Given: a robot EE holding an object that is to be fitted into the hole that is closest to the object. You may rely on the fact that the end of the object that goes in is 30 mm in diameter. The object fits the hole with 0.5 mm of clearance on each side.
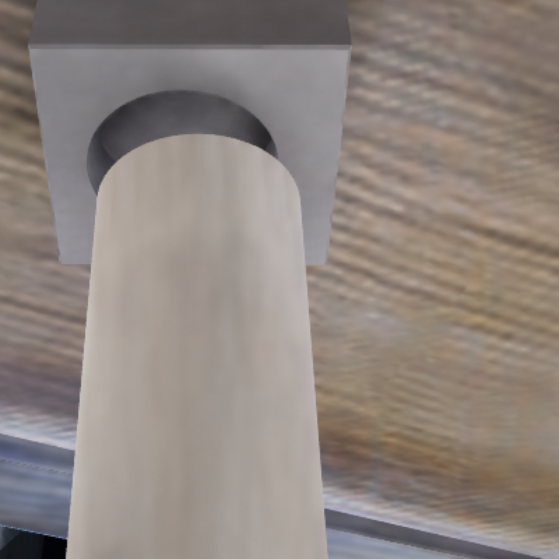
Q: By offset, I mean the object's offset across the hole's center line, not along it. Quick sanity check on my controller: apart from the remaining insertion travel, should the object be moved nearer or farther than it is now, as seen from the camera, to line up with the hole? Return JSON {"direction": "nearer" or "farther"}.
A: {"direction": "farther"}
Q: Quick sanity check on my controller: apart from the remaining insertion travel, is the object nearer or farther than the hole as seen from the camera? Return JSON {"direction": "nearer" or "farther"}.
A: {"direction": "nearer"}
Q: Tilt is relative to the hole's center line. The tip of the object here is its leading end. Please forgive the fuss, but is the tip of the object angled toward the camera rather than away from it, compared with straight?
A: Yes
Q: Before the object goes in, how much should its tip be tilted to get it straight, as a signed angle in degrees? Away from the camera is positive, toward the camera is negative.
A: +5°
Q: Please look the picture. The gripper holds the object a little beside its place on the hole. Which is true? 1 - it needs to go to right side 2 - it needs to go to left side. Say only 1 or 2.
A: 2
